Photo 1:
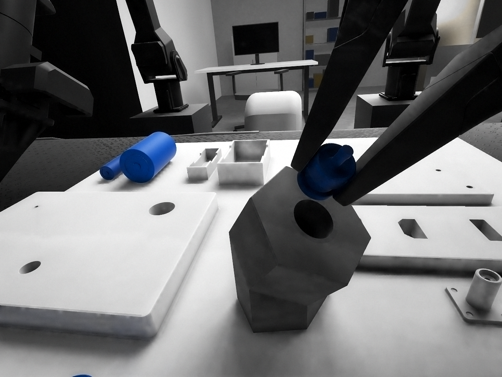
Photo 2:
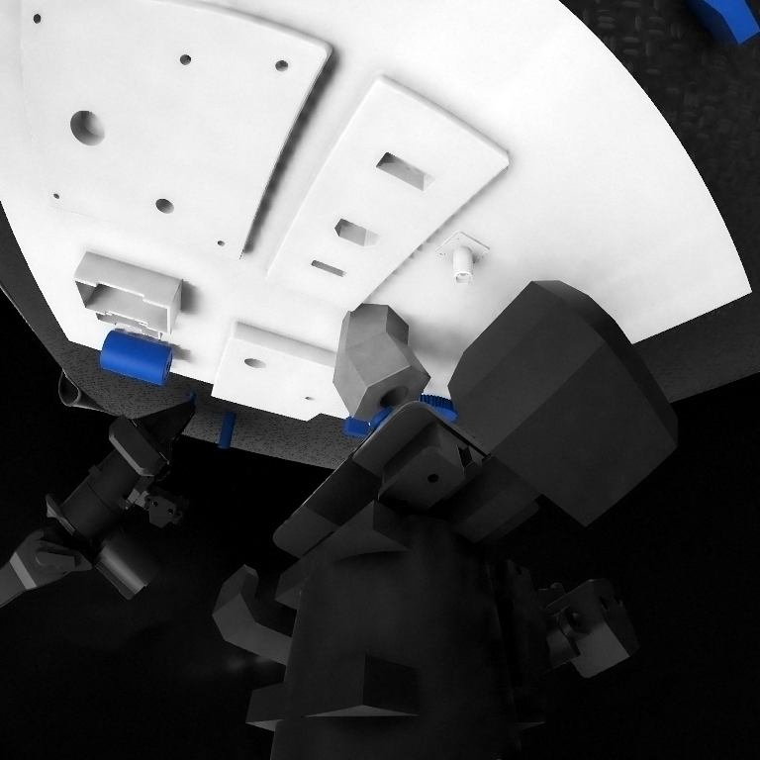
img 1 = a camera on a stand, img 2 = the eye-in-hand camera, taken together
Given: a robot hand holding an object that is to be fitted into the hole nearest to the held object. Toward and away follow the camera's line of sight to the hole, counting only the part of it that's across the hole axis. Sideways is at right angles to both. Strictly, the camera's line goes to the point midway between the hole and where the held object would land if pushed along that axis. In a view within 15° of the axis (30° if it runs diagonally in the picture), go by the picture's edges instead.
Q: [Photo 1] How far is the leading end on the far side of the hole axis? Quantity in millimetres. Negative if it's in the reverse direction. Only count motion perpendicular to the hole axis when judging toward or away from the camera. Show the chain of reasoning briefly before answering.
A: Photo 1: leading end at [316, 181], hole at [313, 218]
Photo 2: leading end at [380, 415], hole at [392, 397]
Let g be the gap along the axis, d the offset away from photo 1's camera, and s the offset to the right in photo 1
s ≈ -8.1 mm
In photo 1 it looks 9.9 mm out along the axis: 0.7 g + 0.72 d + 0.04 s = 9.9
In photo 2 it looks 4.0 mm out along the axis: 0.88 g - 0.46 d - 0.13 s = 4.0
Solving: g = 7.1 mm, d = 7.3 mm
Answer: +7.3

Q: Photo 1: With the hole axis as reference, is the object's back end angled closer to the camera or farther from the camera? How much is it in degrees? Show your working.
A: If it were straight, the object would be seen about 50° from end-on
It's seen about 33° from end-on
Its back end leans 50 - 33 = 17° closer to the camera, so its leading end points farther from the camera
Answer: Closer, 17°

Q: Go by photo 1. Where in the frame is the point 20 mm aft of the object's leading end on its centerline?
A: [344, 153]

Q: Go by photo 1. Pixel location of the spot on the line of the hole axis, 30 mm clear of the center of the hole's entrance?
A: [370, 164]

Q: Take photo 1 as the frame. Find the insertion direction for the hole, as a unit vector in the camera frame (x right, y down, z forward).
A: [-0.33, 0.56, 0.75]

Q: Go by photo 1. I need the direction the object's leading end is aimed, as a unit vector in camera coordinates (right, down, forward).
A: [-0.18, 0.37, 0.91]

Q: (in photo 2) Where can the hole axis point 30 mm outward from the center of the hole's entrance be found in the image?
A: [421, 443]

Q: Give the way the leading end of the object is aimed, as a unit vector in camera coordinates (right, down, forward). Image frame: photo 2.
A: [-0.62, -0.73, 0.28]

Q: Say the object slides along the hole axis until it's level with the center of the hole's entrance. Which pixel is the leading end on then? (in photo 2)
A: [374, 404]

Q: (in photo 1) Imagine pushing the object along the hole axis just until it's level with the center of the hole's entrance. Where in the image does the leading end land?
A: [306, 192]
